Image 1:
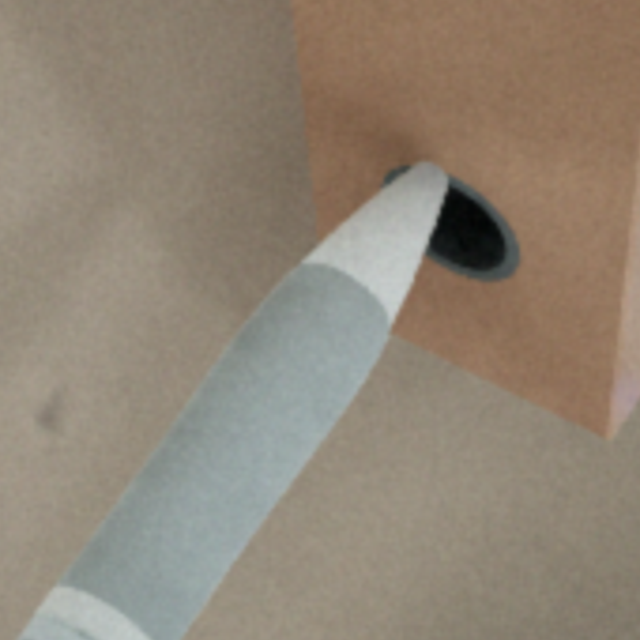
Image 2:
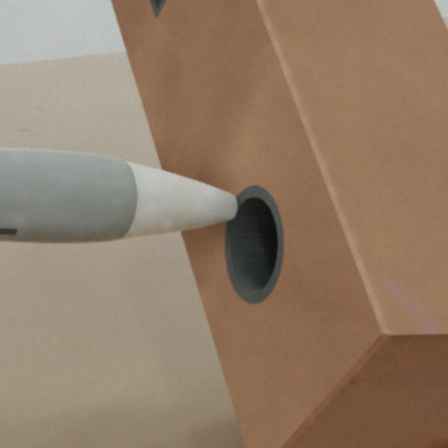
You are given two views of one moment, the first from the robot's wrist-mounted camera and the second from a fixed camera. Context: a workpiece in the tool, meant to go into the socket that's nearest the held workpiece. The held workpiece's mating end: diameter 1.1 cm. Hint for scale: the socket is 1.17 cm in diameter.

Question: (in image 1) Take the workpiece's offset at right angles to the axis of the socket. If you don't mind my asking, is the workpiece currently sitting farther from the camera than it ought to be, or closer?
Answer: closer
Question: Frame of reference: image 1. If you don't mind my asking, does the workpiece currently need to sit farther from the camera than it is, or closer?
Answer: farther
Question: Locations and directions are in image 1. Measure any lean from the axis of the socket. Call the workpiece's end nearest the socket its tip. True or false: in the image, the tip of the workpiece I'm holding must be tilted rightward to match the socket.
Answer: True
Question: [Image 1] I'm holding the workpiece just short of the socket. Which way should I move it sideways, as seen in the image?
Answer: Right.
